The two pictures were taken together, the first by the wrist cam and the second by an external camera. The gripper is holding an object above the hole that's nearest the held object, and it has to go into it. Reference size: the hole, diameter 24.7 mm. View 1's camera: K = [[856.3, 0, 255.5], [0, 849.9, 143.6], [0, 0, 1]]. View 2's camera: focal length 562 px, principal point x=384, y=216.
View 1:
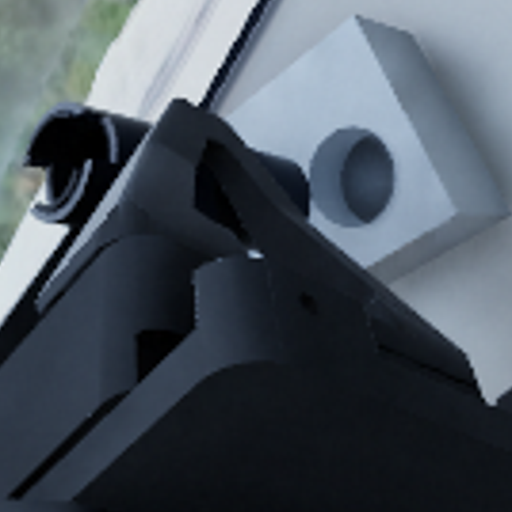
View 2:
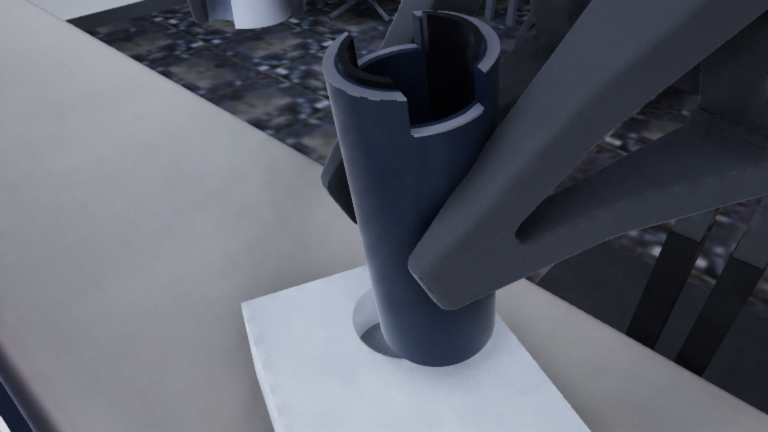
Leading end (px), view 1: x=275, y=205
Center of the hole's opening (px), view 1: x=350, y=177
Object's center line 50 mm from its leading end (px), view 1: x=101, y=170
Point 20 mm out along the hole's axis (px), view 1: x=301, y=173
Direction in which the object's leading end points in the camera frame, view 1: [0.70, 0.19, 0.69]
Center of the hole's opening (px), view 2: x=403, y=316
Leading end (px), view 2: x=437, y=318
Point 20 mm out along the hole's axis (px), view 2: x=406, y=255
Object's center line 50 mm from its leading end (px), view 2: x=416, y=116
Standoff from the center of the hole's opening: 13.9 mm
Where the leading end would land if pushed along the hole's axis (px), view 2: x=433, y=360
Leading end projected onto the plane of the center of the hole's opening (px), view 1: x=309, y=206
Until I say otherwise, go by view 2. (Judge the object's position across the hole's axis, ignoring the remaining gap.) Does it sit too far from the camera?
No.
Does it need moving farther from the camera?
Yes.
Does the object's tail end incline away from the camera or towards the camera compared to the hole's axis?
Towards
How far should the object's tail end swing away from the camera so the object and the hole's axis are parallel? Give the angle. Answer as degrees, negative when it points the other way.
6
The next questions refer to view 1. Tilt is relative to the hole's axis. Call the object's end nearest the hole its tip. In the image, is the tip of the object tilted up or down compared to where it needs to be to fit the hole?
down
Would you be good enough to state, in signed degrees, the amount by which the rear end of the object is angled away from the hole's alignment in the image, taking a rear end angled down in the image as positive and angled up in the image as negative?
-7°
